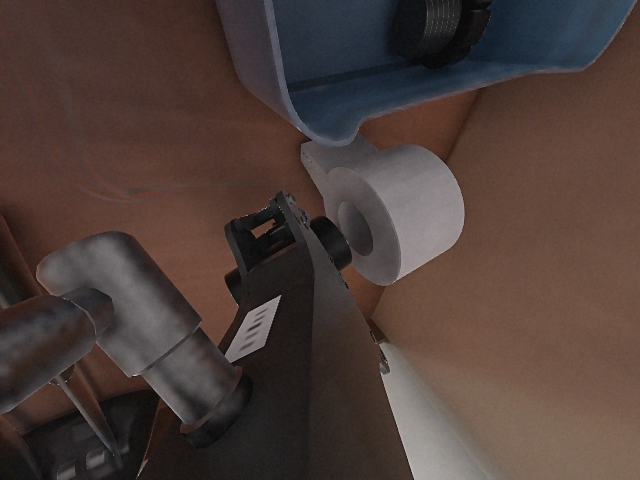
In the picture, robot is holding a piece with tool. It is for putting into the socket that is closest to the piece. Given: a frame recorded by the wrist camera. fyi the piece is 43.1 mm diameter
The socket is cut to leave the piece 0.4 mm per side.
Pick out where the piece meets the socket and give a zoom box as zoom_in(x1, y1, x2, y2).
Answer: zoom_in(300, 160, 410, 270)
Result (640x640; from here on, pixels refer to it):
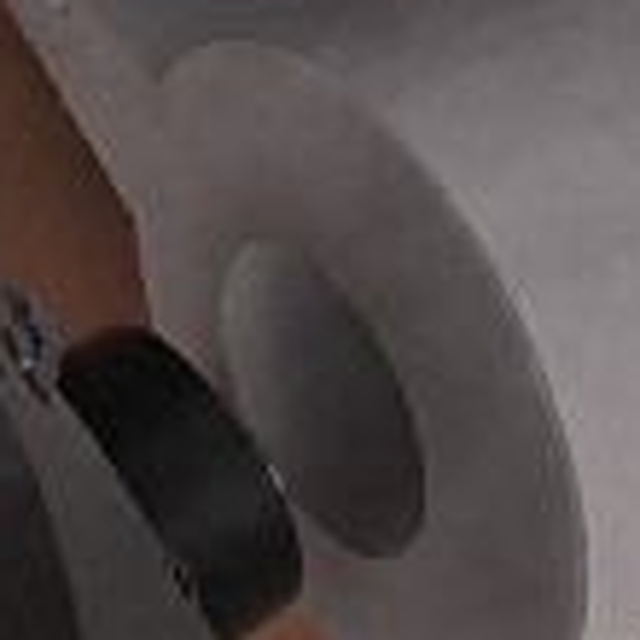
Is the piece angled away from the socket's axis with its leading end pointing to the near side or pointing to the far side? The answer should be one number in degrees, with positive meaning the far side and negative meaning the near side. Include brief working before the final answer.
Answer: If it were straight, the piece would be seen about 70° from end-on
It's seen about 70° from end-on
Its back end leans 70 - 70 = 0°
Answer: 0
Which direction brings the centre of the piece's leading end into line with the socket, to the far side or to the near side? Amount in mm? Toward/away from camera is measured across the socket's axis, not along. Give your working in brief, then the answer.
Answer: Leading end at (193,466), socket at (314,405)
Gap along the axis ≈ 17.5 mm
Pushed straight in, it lands at (307,411)
Its miss has a component of 9.7 px to the far side
Scale that way ≈ 3.37 px/mm
Offset = 9.7 / 3.37 = 2.9 mm
Answer: Near side, 2.9 mm
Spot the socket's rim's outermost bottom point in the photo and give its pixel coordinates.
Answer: (390,559)
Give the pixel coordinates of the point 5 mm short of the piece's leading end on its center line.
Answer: (162,487)
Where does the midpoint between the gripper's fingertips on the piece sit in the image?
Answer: (96,525)
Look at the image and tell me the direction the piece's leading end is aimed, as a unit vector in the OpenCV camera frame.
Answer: [0.80, -0.52, 0.30]
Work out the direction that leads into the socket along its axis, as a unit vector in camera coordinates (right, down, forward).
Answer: [0.87, -0.41, 0.29]
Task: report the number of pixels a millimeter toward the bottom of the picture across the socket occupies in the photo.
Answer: 7.8
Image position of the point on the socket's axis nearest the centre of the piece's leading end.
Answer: (199,461)
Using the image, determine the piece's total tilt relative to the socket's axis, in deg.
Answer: 7 degrees
